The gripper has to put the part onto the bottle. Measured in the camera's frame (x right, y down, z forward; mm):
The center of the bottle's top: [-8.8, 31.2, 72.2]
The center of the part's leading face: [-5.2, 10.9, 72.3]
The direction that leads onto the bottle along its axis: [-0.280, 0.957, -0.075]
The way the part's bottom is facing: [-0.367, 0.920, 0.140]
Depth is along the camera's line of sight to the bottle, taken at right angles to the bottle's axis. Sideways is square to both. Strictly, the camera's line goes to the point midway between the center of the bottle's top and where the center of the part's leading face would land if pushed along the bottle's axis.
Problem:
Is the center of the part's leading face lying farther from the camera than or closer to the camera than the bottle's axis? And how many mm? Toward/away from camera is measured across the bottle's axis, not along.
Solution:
1.4 mm closer
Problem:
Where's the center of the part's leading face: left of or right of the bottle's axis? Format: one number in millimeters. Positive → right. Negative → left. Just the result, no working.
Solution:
-2.2
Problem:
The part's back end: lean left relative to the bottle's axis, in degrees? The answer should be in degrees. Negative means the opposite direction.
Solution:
-5
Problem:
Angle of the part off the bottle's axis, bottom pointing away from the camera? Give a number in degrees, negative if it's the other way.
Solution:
12
